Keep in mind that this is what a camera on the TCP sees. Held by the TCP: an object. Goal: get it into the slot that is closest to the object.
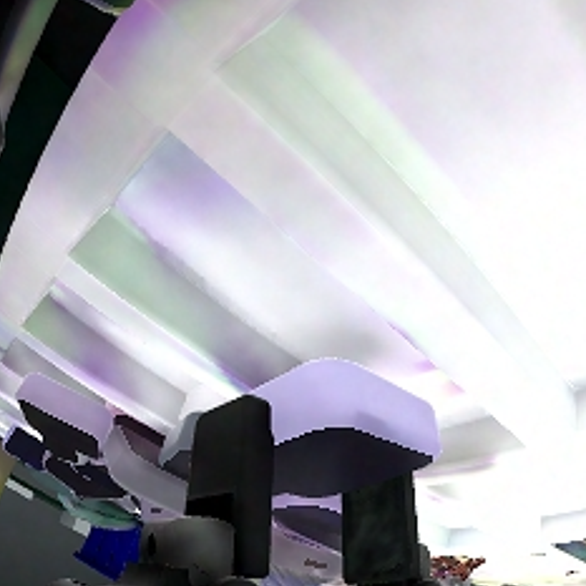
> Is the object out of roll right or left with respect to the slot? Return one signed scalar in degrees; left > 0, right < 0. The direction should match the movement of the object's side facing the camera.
-2.0
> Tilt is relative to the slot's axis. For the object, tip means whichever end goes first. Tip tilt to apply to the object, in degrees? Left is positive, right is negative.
-15.6°
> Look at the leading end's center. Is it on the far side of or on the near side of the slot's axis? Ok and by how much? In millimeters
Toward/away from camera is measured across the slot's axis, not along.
8.0 mm to the far side
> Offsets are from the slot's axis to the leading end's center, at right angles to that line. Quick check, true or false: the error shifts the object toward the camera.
False
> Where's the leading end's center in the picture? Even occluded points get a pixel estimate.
x=320, y=414
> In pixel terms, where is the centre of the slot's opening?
x=330, y=375
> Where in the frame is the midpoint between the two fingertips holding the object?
x=314, y=428
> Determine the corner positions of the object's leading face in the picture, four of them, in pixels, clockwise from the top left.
x=193, y=414, x=331, y=343, x=443, y=405, x=314, y=456
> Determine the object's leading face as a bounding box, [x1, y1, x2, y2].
[193, 343, 443, 456]
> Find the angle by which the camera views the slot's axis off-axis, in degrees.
60.9
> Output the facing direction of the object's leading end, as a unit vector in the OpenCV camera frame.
[-0.05, -0.70, 0.71]
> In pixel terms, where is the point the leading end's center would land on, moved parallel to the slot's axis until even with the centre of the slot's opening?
x=326, y=389
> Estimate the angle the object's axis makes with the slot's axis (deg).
15.7
